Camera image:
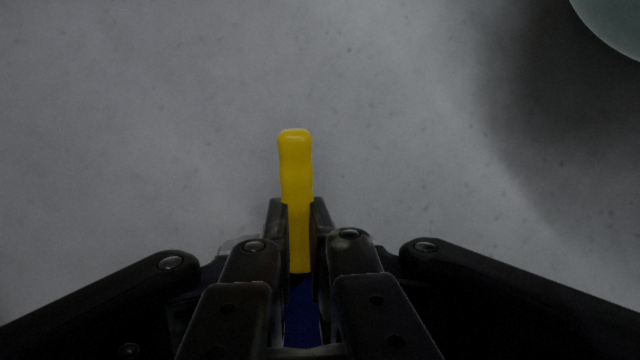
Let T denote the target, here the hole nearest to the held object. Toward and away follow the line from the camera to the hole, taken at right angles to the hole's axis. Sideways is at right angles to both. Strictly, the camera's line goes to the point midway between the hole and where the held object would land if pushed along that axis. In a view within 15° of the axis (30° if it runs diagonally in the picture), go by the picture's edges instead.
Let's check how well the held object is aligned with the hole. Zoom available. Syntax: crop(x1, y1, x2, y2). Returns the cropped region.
crop(200, 150, 400, 350)
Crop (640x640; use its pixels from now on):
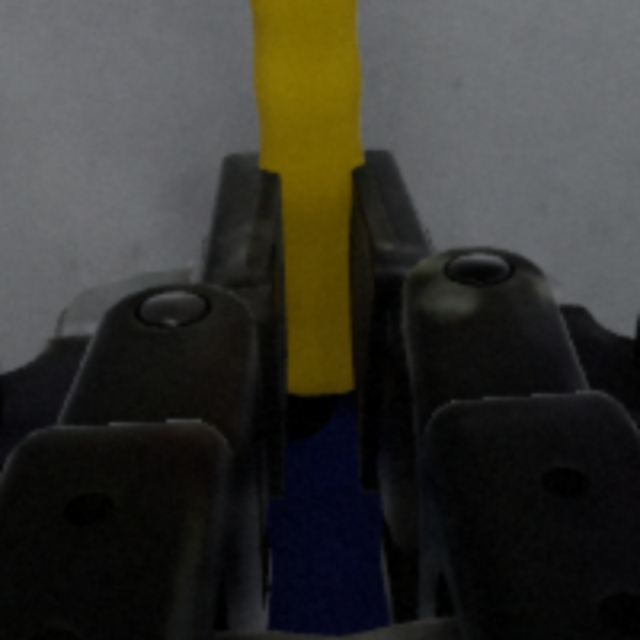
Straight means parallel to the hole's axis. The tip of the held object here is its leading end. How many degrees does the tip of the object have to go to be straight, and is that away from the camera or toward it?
7.7°, away from the camera
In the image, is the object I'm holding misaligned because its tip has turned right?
No
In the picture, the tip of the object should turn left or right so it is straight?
right
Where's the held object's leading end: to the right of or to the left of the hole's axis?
Right
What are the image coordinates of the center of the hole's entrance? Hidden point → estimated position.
[274, 398]
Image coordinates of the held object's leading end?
[322, 378]
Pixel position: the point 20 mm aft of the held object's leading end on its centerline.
[314, 223]
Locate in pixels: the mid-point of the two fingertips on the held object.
[313, 221]
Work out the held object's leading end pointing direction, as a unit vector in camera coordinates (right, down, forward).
[0.03, 0.95, 0.30]
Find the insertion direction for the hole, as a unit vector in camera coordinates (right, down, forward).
[0.26, 0.83, 0.49]
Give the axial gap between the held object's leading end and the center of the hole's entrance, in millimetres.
1
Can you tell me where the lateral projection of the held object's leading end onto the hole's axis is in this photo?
[270, 390]
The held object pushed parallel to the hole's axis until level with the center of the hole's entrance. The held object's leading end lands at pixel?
[325, 386]
